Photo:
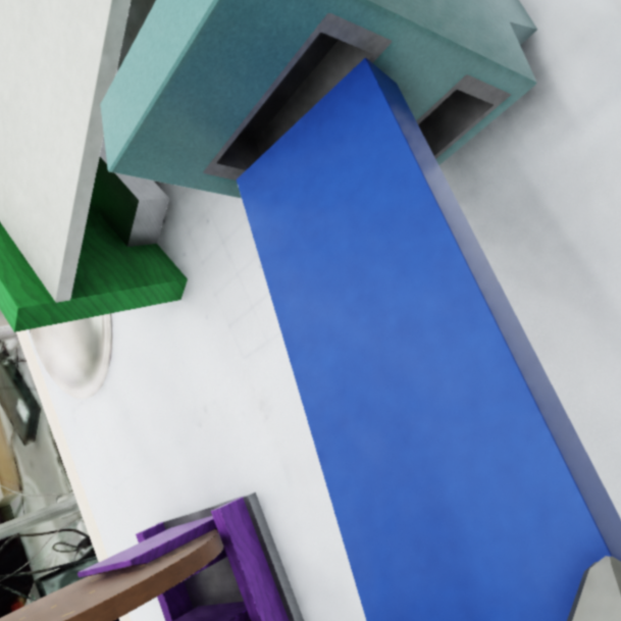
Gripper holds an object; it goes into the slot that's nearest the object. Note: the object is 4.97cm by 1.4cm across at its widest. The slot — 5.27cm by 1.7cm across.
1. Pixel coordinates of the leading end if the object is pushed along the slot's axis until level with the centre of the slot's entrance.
(309, 117)
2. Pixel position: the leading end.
(313, 132)
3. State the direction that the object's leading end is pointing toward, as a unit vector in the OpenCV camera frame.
[-0.28, -0.82, 0.50]
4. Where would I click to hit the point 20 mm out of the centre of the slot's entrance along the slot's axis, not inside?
(304, 172)
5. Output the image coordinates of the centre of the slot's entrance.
(289, 112)
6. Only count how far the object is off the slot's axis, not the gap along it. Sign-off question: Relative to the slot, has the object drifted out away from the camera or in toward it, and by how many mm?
Out away from the camera, 4 mm
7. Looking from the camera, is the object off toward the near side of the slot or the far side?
Far side
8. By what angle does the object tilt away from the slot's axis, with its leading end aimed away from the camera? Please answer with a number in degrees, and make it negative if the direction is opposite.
6.8
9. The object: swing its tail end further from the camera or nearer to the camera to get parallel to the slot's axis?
Further
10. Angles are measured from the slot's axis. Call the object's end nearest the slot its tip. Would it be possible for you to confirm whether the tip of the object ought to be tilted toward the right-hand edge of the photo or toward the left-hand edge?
It ought to be tilted toward the right-hand edge.
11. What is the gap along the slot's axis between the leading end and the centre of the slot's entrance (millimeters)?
5 mm
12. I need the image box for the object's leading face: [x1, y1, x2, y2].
[235, 56, 396, 196]
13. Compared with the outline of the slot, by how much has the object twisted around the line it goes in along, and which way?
Clockwise, 13.2°.
